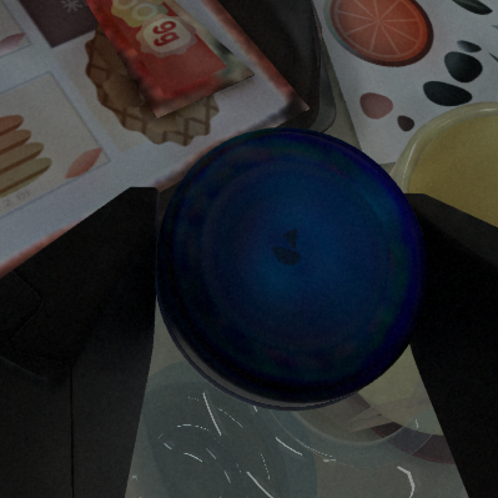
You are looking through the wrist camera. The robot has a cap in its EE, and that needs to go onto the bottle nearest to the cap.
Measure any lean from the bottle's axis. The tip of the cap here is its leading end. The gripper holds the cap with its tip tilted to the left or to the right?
The tip is tilted to the right.
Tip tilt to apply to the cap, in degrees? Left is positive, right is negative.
+7.2°
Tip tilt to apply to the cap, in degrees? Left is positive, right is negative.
+7.2°
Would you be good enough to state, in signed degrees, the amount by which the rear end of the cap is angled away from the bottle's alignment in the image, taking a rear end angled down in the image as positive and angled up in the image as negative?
+9.7°
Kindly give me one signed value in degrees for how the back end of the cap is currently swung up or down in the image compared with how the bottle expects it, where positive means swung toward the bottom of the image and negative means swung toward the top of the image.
+9.7°
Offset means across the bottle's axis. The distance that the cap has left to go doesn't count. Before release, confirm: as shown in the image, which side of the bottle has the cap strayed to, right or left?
Left
